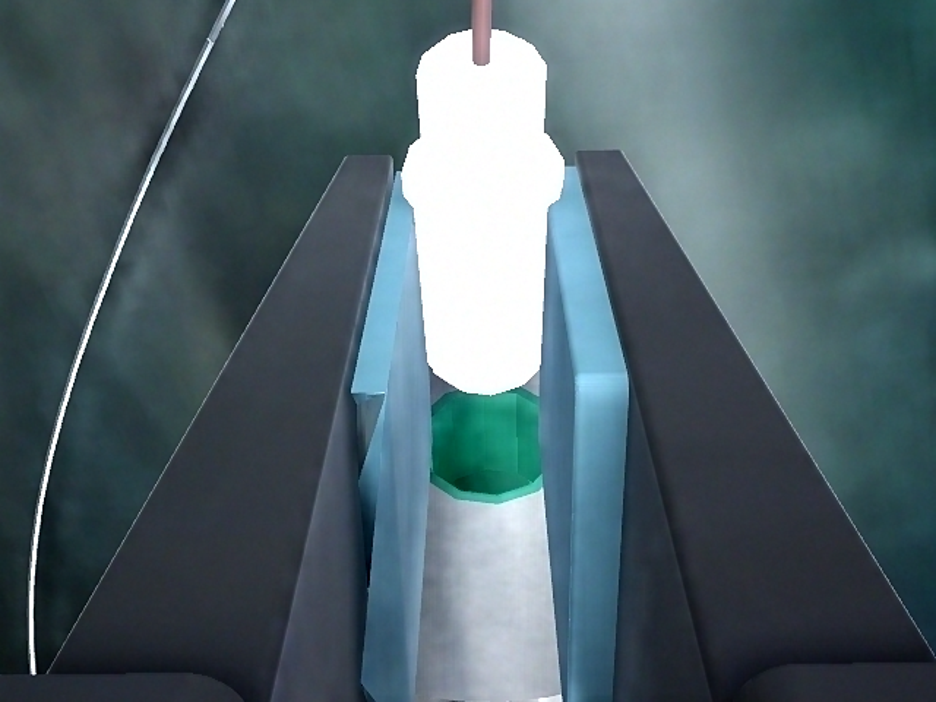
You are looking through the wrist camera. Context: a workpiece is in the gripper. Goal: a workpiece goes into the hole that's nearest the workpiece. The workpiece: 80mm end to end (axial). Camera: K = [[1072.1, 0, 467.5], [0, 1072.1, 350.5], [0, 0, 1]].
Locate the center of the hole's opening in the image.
(489, 440)

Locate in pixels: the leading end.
(486, 359)

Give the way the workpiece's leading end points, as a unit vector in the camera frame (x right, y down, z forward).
[0.03, 0.63, 0.78]

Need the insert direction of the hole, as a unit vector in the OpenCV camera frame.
[0.04, 0.70, 0.71]

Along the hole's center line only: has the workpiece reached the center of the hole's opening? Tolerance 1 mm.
No

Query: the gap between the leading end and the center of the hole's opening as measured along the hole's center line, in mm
8.2

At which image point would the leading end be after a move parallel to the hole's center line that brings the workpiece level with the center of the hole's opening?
(488, 414)

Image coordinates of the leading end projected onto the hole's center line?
(487, 385)

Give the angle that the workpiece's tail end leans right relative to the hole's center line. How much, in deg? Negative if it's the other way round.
1

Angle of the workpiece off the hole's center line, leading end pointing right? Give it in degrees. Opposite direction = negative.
-1

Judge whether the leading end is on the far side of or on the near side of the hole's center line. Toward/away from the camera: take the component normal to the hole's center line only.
Far side

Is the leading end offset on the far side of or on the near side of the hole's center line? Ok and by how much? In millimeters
3.5 mm to the far side

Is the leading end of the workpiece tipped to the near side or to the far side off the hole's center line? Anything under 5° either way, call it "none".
Far side

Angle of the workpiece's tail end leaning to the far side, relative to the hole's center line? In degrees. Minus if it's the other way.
-6

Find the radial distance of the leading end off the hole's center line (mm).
3.5
